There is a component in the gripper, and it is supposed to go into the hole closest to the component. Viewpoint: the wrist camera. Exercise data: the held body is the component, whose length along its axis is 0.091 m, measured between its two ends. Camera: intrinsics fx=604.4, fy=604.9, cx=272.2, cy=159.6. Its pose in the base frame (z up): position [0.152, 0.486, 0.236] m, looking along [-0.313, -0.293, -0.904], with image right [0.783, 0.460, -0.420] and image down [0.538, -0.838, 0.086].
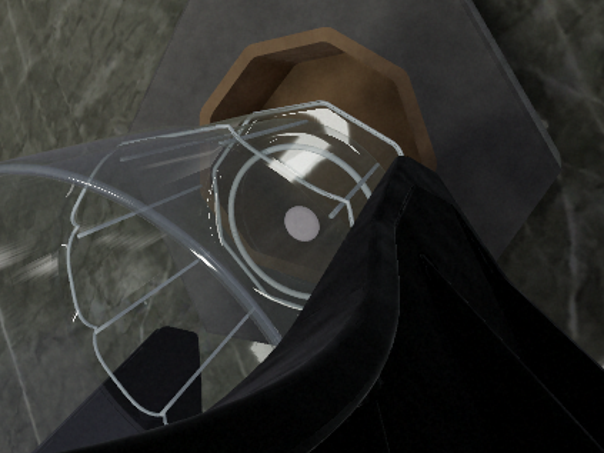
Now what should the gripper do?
Swing the component's back end 10 degrees up in the image and 5 degrees towards the camera, pivoting on its leading end. Move the component 16.2 mm up in the image and 6.4 mm away from the camera. Then push it straight in.
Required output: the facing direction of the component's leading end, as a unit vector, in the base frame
[-0.08, 0.18, -0.98]
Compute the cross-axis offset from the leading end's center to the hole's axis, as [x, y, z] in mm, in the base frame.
[-16.6, 5.3, 0.0]
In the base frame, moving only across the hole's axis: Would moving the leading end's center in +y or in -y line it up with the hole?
+y
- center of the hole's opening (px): (304, 157)
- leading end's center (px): (312, 213)
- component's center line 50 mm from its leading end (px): (220, 300)
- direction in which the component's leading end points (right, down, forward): [0.43, -0.28, 0.86]
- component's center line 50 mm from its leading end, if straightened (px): (223, 254)
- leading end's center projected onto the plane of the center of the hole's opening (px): (339, 201)
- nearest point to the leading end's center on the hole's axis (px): (274, 164)
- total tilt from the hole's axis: 12 degrees
